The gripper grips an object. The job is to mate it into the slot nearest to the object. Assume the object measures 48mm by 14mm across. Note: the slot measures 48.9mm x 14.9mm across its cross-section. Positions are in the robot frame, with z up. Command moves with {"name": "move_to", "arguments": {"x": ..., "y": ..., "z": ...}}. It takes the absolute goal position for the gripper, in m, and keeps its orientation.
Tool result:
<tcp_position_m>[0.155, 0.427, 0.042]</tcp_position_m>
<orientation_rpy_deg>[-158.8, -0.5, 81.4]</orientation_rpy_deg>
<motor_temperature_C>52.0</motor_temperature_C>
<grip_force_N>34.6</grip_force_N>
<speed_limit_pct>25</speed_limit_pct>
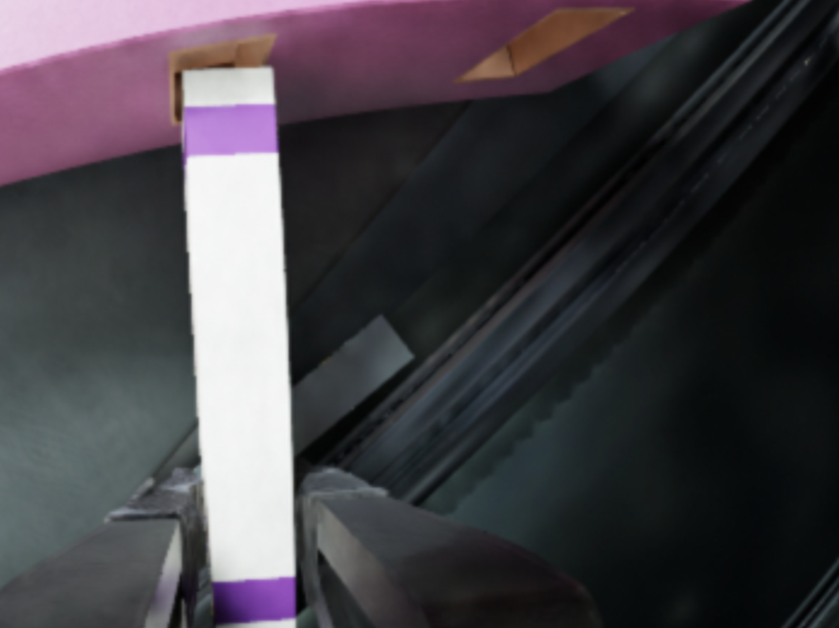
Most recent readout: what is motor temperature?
52.0 C
